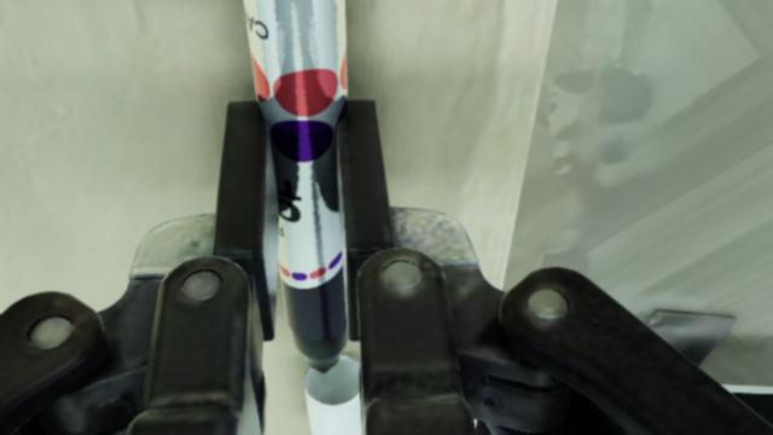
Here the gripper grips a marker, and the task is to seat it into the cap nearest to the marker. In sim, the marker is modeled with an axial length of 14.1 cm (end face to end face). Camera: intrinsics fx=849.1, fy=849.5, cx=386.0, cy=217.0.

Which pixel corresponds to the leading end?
(323, 370)
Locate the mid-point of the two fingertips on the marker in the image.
(306, 143)
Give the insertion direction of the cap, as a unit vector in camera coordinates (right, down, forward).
[0.00, 0.70, 0.72]
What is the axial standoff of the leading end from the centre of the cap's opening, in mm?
0.9 mm
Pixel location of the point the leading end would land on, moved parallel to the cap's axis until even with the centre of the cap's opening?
(324, 373)
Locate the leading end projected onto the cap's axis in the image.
(334, 376)
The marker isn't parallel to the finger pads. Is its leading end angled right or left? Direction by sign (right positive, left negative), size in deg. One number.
0.0
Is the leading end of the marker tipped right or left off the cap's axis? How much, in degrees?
Left, 0.5 degrees
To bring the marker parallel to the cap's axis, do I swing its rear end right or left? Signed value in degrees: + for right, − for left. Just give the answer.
-0.5
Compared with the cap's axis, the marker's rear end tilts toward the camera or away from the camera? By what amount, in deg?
Toward, 1.4 degrees
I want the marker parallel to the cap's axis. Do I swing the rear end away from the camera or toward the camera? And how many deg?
Away, 1.4 degrees
